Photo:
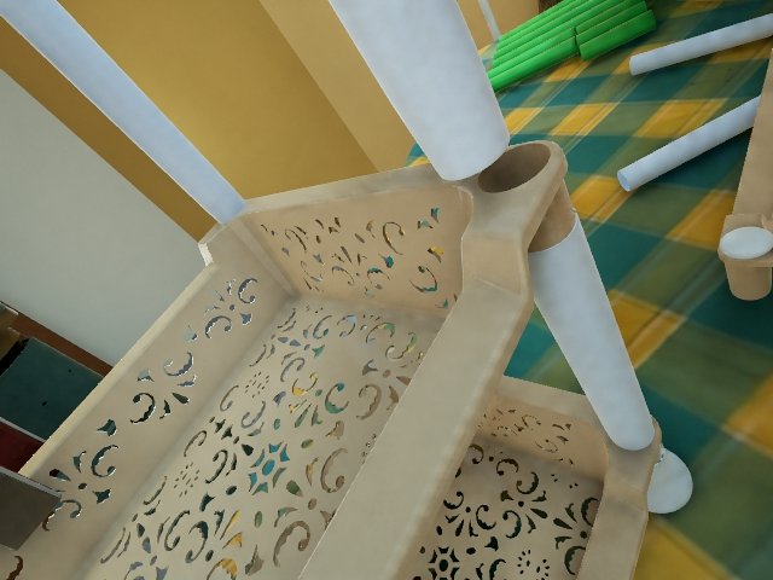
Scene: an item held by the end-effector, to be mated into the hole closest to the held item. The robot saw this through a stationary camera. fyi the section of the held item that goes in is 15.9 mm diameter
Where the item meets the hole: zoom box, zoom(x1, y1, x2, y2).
zoom(320, 0, 690, 370)
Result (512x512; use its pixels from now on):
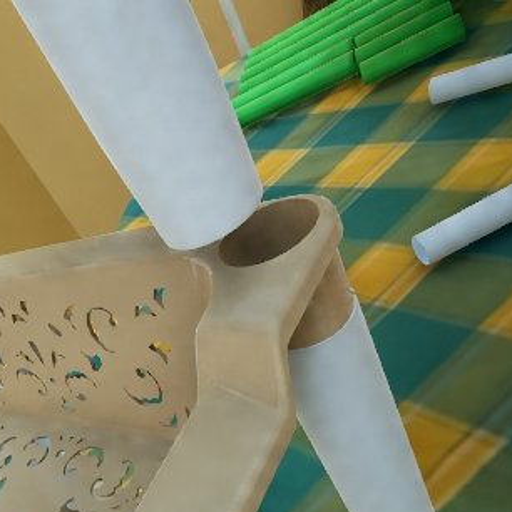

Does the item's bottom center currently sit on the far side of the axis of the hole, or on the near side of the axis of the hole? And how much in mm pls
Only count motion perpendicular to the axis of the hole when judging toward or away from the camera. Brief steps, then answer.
Bottom at (213, 216), hole at (266, 232)
Gap along the axis ≈ 10.2 mm
Pushed straight in, it lands at (241, 270)
Its miss has a component of 21.7 px to the near side
Scale that way ≈ 3.24 px/mm
Offset = 21.7 / 3.24 = 6.7 mm
So: near side, 6.7 mm
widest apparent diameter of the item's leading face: 112 px
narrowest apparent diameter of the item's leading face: 45 px
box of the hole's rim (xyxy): [218, 198, 319, 267]
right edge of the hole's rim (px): (317, 204)
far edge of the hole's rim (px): (254, 211)
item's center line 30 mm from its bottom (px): (101, 2)
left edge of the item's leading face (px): (165, 243)
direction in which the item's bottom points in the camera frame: [0.54, 0.64, 0.54]
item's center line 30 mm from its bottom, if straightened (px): (101, 2)
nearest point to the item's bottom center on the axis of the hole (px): (240, 177)
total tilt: 1 degree
